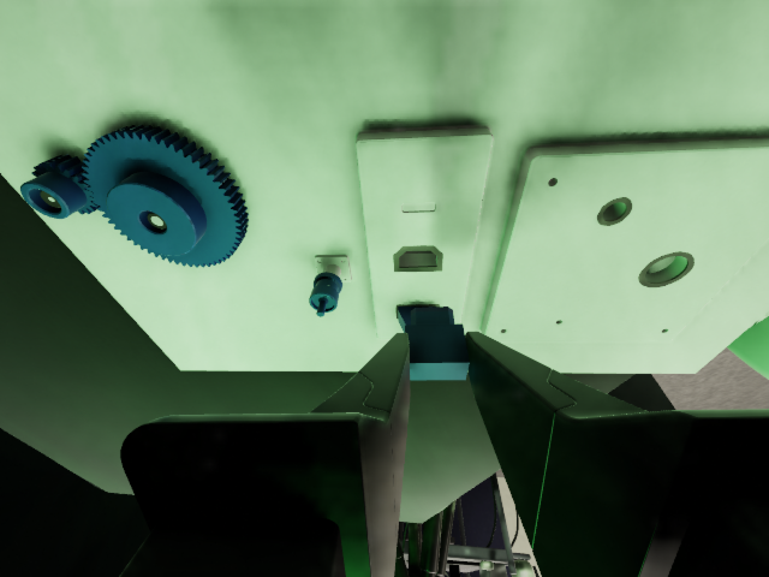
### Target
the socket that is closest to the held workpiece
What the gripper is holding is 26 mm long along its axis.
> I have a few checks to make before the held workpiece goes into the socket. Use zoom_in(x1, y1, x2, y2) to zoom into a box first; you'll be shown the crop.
zoom_in(340, 190, 540, 390)
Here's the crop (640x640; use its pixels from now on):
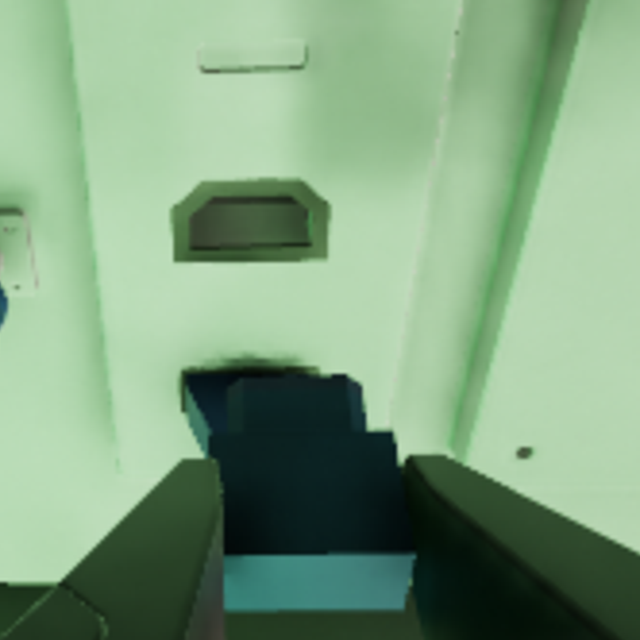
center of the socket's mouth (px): (250, 222)
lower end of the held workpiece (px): (293, 395)
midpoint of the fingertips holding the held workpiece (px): (291, 502)
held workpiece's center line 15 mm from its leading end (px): (302, 496)
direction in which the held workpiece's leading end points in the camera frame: [0.04, -0.72, 0.70]
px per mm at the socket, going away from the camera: 5.3
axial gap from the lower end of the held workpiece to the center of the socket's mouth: 33.2 mm
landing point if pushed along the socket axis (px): (277, 233)
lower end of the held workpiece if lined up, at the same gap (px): (261, 383)
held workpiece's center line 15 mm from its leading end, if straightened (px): (303, 491)
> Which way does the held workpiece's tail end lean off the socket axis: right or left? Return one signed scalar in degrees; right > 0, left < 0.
0
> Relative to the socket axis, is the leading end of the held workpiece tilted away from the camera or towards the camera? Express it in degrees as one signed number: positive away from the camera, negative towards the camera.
-3
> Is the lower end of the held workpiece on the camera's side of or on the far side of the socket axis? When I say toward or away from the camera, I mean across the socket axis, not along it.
far side
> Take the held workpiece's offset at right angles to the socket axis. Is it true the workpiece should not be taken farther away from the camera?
Yes
